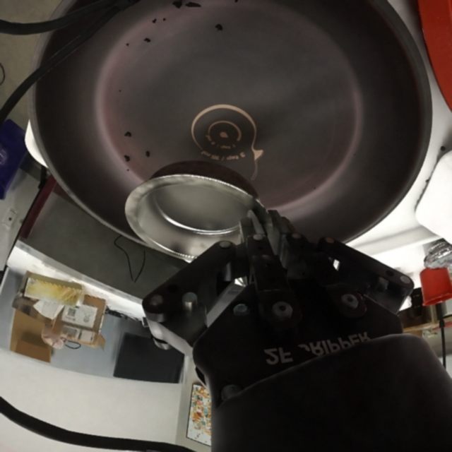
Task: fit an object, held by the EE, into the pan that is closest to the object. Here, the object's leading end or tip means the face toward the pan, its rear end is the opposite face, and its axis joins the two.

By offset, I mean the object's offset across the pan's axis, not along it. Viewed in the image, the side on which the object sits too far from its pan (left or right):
Left
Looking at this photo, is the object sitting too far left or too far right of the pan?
It's sitting too far left.
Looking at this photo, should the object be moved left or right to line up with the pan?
It should be moved right.
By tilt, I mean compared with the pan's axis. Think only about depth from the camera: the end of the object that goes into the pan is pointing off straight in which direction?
Away from the camera
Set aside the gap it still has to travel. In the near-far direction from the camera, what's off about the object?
It's too far from the camera.
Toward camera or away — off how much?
13.2 mm away from the camera.
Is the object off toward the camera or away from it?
away
